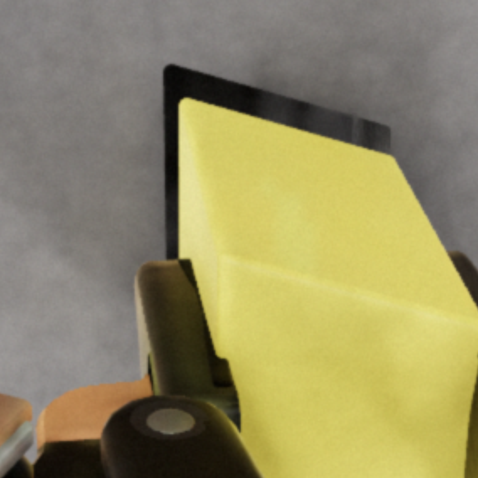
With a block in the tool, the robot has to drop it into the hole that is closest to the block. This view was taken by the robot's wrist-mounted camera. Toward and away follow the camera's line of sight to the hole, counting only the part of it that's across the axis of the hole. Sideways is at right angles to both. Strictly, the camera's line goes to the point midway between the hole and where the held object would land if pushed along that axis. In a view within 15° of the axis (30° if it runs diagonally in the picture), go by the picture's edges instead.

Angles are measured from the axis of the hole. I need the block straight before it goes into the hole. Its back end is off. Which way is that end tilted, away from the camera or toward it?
Away from the camera.
